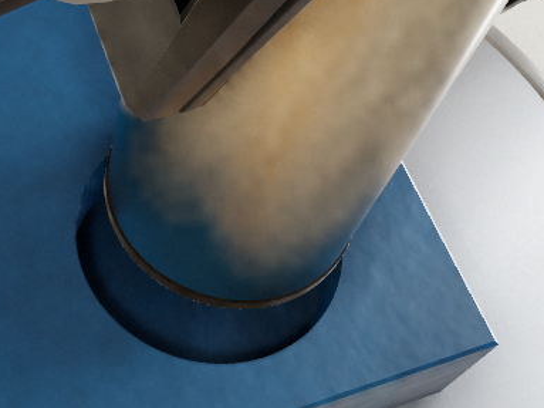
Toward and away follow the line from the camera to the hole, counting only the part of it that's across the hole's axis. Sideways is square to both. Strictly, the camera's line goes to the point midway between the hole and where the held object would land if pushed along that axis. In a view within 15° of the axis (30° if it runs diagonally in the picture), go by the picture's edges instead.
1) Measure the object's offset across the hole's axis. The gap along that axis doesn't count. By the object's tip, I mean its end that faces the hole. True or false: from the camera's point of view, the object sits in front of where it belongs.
False
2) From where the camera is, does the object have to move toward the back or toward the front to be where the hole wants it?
front
